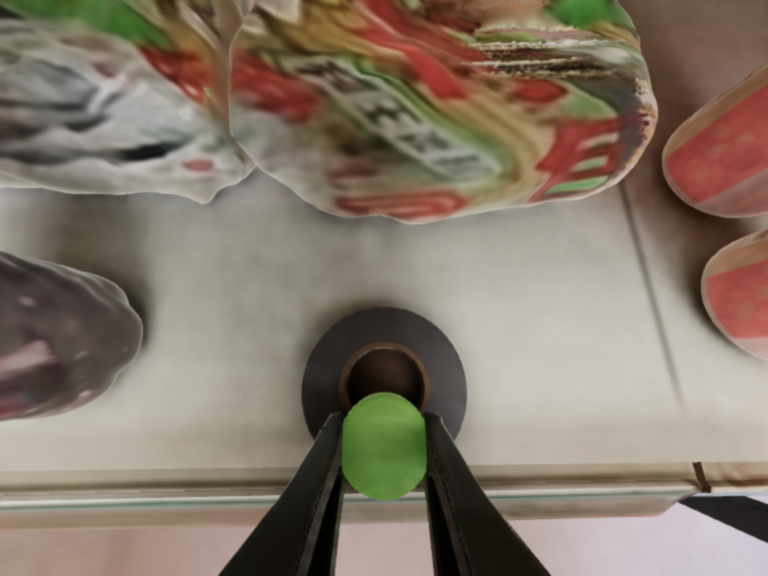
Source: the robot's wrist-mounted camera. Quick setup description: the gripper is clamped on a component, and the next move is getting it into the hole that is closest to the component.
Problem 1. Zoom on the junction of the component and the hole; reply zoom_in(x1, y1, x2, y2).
zoom_in(190, 226, 540, 576)
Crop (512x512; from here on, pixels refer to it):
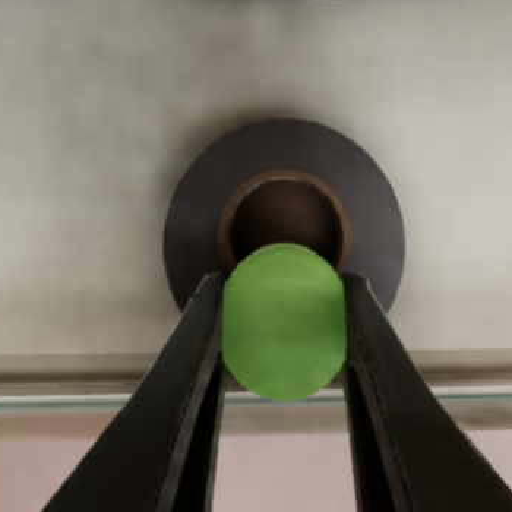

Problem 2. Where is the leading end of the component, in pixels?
(284, 305)

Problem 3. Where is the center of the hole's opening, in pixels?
(284, 236)

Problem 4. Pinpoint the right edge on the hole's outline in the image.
(343, 236)

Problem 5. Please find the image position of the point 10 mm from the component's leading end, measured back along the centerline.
(284, 313)

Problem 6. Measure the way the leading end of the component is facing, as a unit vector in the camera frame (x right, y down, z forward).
[0.00, 0.32, 0.95]

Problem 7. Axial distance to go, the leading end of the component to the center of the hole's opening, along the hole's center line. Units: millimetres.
Hard to tell from nearly end-on: probably 0 to 13 mm. A look from the side would help.

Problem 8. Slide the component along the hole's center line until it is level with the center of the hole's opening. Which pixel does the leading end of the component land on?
(283, 301)

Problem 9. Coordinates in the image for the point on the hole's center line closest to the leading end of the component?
(284, 237)

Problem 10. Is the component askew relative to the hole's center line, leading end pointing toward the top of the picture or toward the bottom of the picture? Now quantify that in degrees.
3 deg down

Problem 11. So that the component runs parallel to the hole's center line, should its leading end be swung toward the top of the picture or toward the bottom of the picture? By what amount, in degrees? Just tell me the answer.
3 deg up

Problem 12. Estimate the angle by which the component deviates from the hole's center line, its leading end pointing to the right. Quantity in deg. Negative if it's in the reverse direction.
0

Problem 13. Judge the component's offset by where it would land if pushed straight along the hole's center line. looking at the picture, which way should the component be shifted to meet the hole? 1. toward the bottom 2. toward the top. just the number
2

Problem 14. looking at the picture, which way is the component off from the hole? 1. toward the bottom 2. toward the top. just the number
1
